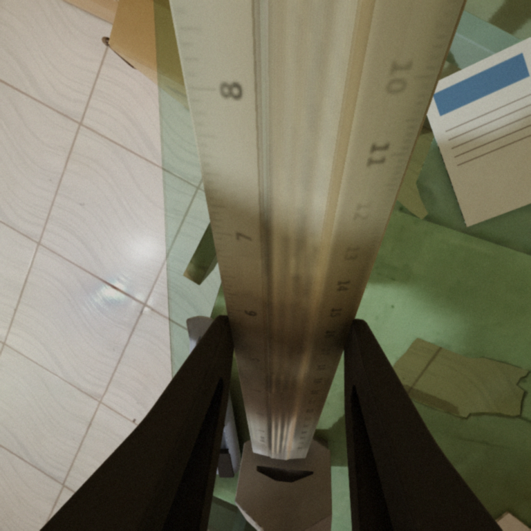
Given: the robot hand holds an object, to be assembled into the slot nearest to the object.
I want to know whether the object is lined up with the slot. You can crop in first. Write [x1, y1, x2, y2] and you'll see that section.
[170, 290, 390, 510]
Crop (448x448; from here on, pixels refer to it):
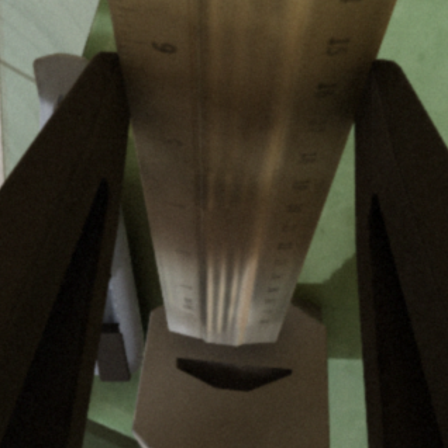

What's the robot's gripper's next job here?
Tilt the object's rear end 4° left and 8° farther from the camera, pivoting on its leading end. Shift the object 5.5 mm closer to the camera. Then push it straight in.

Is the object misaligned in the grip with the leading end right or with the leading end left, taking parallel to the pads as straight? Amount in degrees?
1° left
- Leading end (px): (221, 338)
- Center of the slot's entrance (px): (232, 376)
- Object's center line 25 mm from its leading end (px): (223, 317)
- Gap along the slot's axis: 16.0 mm
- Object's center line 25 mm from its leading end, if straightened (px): (213, 304)
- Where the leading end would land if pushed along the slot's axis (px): (226, 357)
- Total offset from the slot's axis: 5.5 mm
